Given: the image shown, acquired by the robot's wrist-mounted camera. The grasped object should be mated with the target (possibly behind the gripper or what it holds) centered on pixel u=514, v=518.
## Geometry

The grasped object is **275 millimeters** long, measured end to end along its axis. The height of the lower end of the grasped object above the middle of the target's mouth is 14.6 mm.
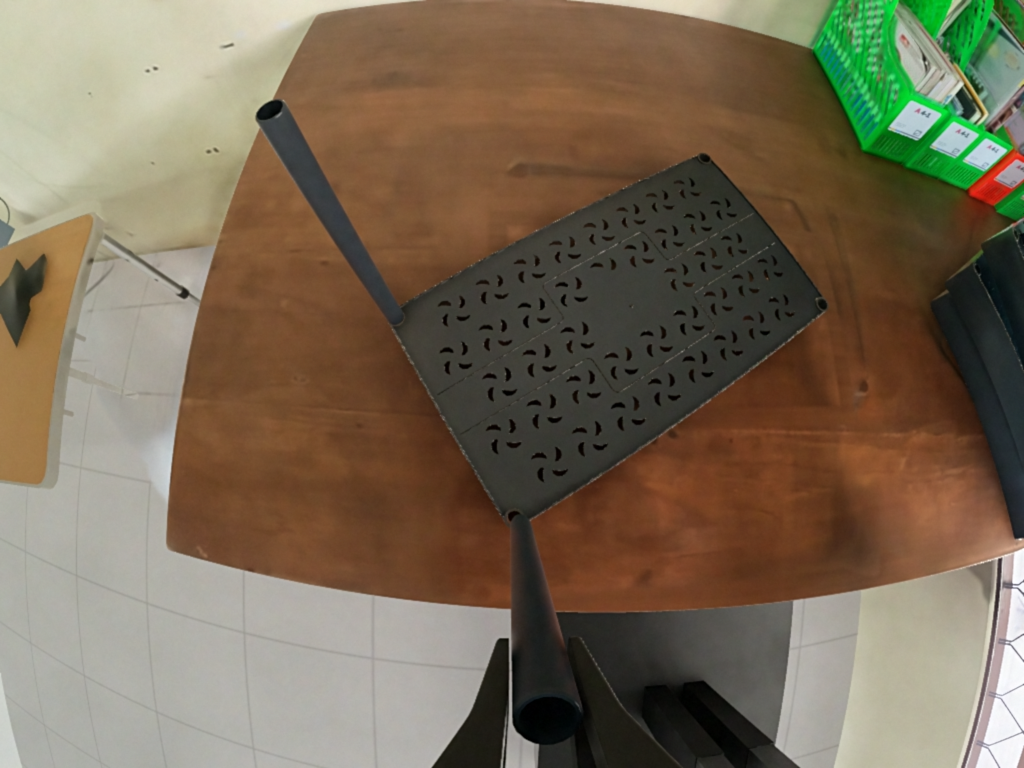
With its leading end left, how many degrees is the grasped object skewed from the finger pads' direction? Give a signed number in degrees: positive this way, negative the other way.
0

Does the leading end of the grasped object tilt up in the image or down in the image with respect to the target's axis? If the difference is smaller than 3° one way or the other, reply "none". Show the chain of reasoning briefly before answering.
Leading end at x=520, y=522
50 mm back along its center line: x=521, y=534
If it were straight, that would be at x=520, y=525
The difference has a component of 9.0 px down in the image
At about 1.46 px/mm, that's 9.0 / 1.46 = 6.2 mm
Its back end leans asin(6.2 / 50) = 7° that way, so its leading end points up in the image
Final answer: up

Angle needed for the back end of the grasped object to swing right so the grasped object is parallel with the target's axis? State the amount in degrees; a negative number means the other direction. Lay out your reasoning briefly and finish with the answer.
Leading end at x=520, y=522
50 mm back along its center line: x=521, y=534
If it were straight, that would be at x=520, y=525
The difference has a component of 1.4 px right
At about 1.49 px/mm, that's 1.4 / 1.49 = 0.9 mm
Its back end leans asin(0.9 / 50) = 1° that way, so its leading end points left
Final answer: -1
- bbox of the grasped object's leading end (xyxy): [511, 514, 528, 529]
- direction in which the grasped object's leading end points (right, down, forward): [-0.01, 0.12, 0.99]
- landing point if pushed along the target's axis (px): x=519, y=521
